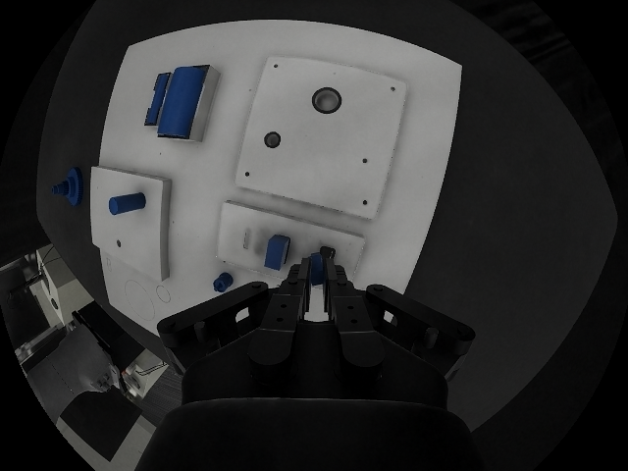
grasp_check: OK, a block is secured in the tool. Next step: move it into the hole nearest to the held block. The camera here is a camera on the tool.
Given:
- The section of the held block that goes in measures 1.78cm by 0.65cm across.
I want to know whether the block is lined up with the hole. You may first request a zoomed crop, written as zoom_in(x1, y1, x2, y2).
zoom_in(270, 210, 370, 310)
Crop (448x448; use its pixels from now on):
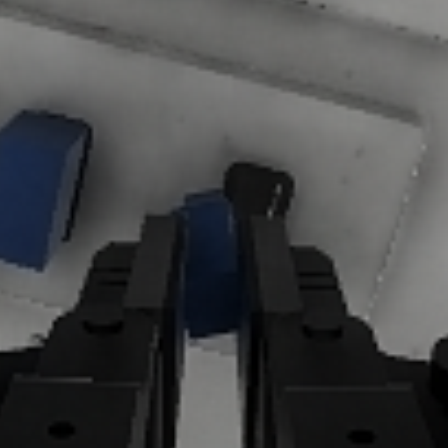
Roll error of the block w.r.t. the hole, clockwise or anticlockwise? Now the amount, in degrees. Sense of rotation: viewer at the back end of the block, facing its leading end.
27° anticlockwise
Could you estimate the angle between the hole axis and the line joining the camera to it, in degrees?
22
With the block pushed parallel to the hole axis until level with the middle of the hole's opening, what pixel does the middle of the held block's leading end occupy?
x=215, y=233
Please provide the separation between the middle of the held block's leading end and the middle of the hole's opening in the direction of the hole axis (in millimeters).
3
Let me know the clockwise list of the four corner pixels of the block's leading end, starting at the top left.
x=183, y=195, x=221, y=187, x=243, y=282, x=207, y=290
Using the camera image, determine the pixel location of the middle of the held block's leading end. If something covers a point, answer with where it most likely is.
x=214, y=240
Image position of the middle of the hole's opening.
x=246, y=230
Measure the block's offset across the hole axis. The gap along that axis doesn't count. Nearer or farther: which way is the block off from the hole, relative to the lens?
Farther
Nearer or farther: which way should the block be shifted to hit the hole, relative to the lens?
Nearer
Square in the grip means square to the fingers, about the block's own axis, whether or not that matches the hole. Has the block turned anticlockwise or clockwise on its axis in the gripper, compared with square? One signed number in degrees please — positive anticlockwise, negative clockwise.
14
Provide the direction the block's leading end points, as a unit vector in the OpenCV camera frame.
[0.02, -0.25, 0.97]
